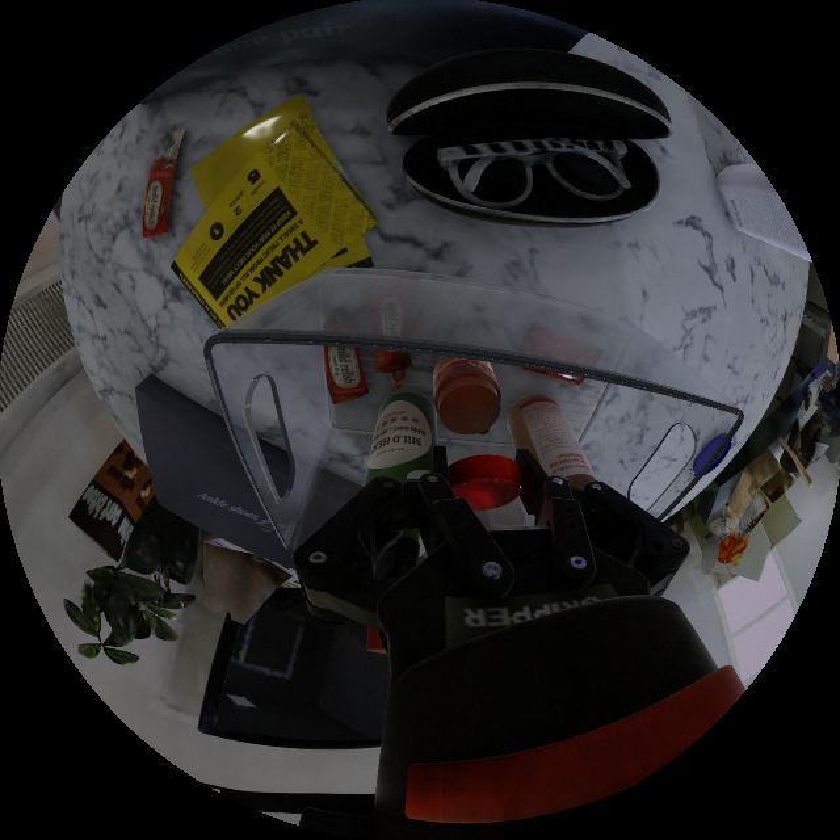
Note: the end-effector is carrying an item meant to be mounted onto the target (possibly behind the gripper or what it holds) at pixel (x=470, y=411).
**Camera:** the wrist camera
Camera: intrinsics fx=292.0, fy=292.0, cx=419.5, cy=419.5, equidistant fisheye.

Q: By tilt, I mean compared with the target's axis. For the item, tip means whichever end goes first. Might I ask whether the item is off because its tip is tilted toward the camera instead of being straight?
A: Yes

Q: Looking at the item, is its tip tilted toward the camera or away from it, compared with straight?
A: toward
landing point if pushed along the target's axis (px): x=472, y=429
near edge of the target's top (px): x=465, y=385

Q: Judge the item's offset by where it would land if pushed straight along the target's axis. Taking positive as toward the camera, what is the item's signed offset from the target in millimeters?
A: -15.7 mm

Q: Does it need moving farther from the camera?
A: No.
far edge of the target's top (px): x=474, y=434

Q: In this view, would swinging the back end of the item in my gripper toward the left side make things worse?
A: Yes

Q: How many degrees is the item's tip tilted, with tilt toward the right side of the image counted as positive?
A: 3°
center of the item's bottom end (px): x=480, y=475
